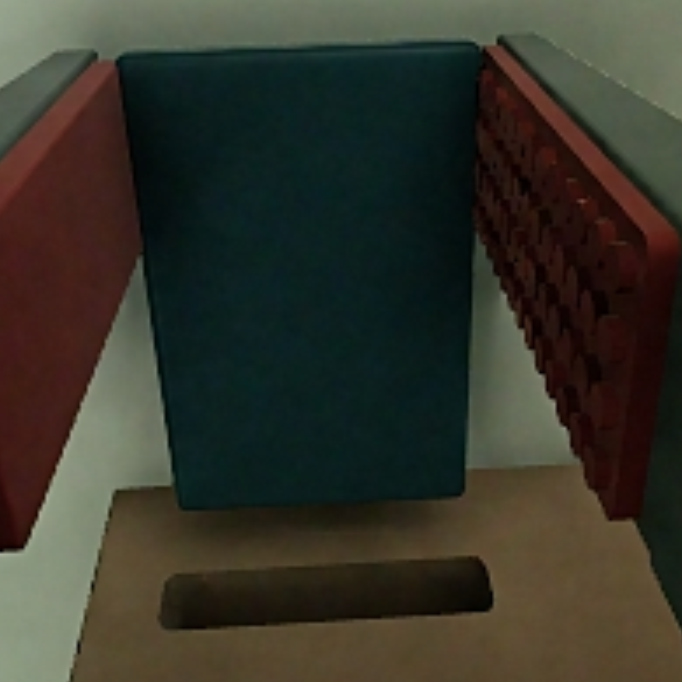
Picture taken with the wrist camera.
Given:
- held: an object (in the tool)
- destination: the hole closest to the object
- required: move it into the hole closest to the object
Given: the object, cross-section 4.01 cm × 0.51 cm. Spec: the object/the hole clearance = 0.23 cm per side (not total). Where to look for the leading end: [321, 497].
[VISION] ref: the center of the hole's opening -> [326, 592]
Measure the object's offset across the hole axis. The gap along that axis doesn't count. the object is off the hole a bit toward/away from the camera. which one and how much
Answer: away, 10.2 mm

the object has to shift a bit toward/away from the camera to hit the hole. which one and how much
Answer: toward, 10.2 mm

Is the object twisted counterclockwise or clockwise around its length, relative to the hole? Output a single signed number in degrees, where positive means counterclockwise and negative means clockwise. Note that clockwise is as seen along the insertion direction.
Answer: 0

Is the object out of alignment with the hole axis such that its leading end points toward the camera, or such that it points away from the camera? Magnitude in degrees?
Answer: Toward, 5°

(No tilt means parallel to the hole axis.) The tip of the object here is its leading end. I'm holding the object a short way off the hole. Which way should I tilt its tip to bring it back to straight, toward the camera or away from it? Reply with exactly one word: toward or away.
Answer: away
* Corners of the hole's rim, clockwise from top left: [165, 574], [484, 555], [497, 611], [156, 632]
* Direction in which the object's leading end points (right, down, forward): [0.03, 0.89, 0.45]
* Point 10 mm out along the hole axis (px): [323, 540]
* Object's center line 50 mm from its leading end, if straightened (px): [303, 168]
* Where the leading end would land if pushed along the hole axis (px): [324, 535]
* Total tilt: 5°
